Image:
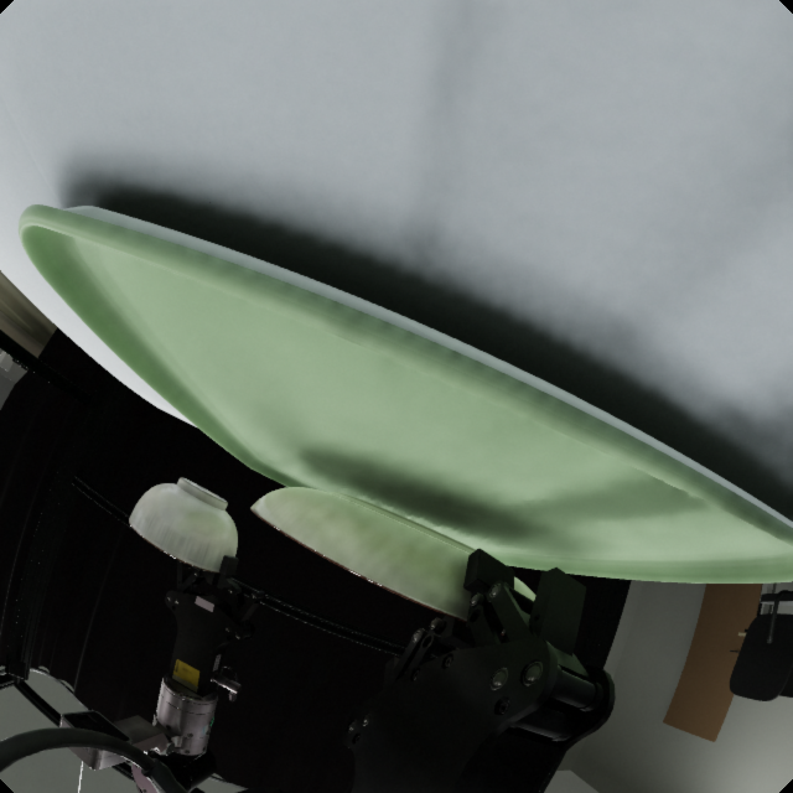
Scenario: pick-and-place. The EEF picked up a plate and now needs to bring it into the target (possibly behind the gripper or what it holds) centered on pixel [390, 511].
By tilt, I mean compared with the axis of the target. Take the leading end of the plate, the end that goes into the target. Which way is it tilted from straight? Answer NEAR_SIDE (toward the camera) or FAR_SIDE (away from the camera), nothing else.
FAR_SIDE

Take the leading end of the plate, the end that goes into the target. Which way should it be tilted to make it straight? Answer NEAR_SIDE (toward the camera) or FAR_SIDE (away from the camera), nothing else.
NEAR_SIDE

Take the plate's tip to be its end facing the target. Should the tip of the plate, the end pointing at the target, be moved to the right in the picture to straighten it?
No

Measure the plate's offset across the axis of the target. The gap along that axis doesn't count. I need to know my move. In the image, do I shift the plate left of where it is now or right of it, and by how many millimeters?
Left of it, 19.3 mm

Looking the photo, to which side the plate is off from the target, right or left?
Right

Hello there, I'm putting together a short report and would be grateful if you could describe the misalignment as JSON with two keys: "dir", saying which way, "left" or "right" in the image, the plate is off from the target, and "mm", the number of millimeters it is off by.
{"dir": "right", "mm": 19.3}
